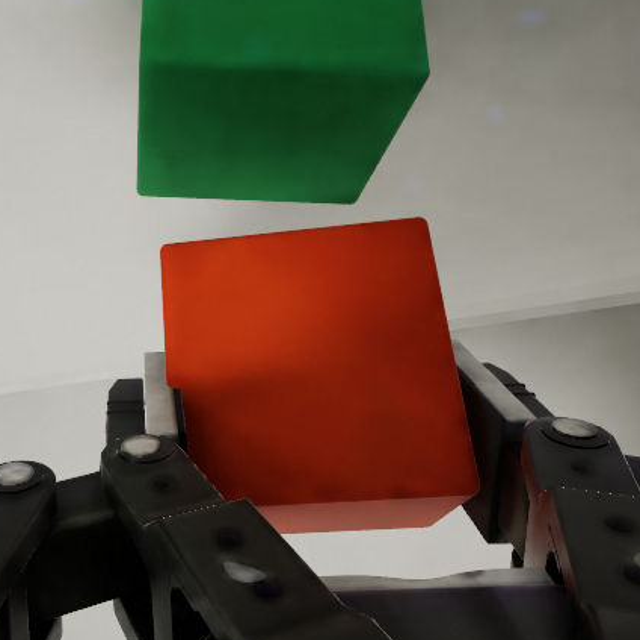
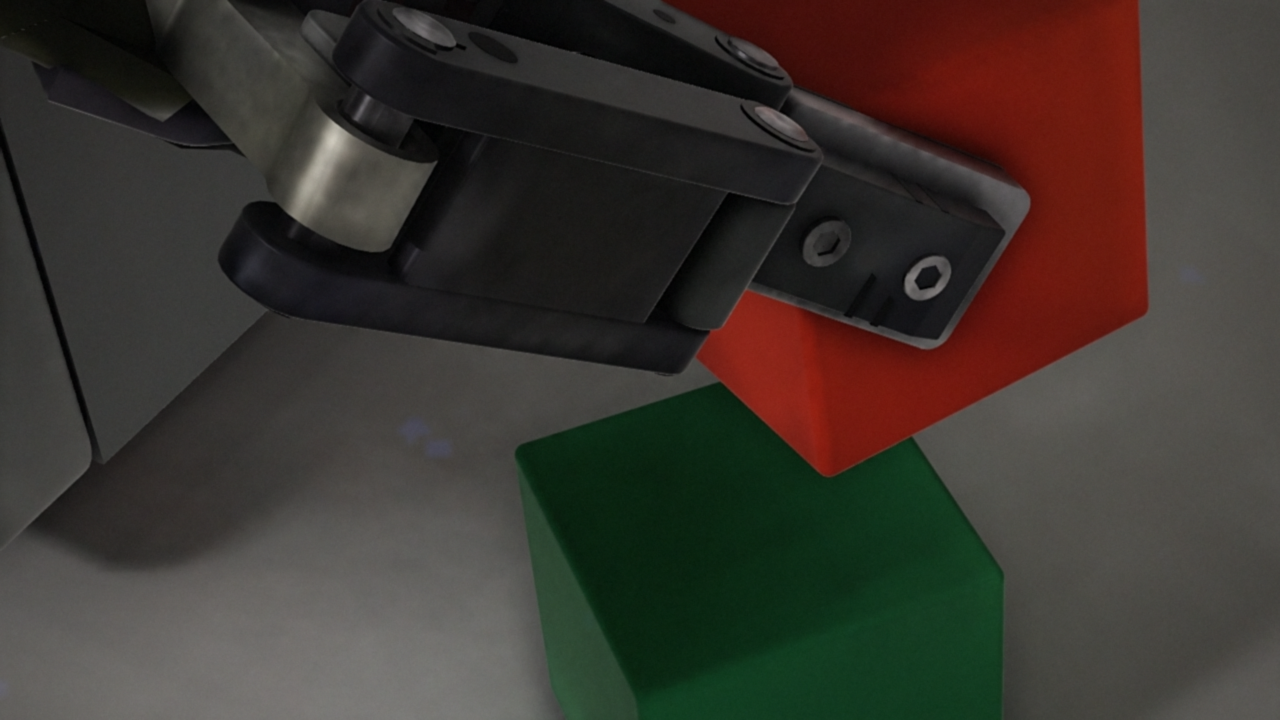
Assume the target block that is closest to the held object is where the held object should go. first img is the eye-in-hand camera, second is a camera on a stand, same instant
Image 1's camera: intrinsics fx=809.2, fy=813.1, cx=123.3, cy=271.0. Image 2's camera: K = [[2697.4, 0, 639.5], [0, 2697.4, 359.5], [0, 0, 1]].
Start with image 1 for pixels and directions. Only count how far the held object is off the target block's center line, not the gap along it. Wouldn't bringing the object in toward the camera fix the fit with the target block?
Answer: Yes
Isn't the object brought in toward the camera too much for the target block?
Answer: No
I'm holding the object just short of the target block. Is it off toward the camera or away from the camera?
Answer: It's off away from the camera.
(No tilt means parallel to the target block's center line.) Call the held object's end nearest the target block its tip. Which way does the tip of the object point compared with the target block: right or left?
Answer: Left
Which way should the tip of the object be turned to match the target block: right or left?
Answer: Right
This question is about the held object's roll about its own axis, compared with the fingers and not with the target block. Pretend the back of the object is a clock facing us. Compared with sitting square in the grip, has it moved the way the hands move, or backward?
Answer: It has moved backward, 8°.
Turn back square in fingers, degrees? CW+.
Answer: +8°
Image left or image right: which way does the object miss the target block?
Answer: Image right
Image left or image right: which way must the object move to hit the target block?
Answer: Image left
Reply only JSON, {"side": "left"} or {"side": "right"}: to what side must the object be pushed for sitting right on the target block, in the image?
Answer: {"side": "left"}
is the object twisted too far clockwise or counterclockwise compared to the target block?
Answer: counterclockwise
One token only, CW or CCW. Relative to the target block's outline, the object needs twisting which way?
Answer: CW
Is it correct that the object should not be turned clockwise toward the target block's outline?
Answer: No
